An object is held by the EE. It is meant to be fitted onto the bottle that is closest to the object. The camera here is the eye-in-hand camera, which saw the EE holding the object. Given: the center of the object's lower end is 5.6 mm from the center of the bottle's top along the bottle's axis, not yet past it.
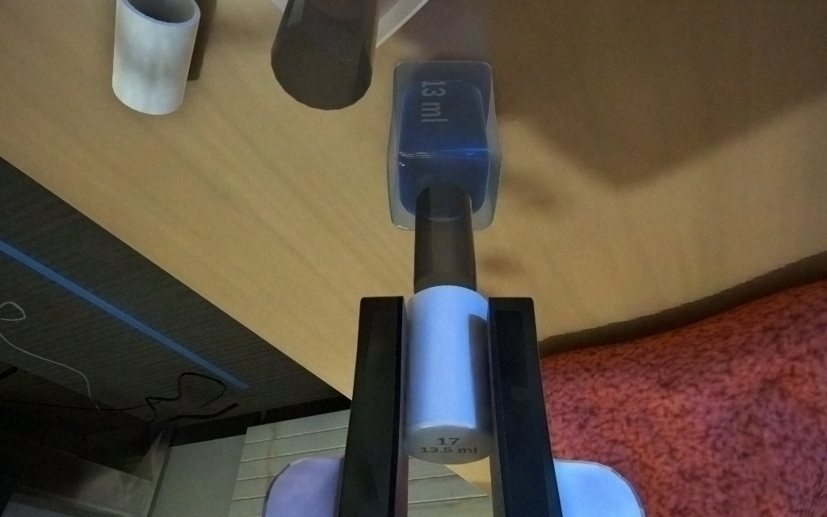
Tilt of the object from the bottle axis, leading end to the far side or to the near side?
far side

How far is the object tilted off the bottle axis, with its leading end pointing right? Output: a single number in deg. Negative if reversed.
+1

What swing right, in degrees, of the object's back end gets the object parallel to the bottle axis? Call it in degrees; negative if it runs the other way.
+1

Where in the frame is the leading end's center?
(446,312)

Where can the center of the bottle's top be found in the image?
(445,290)

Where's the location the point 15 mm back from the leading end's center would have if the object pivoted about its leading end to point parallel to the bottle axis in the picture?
(448,382)

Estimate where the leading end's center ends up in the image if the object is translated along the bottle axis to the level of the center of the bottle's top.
(446,289)
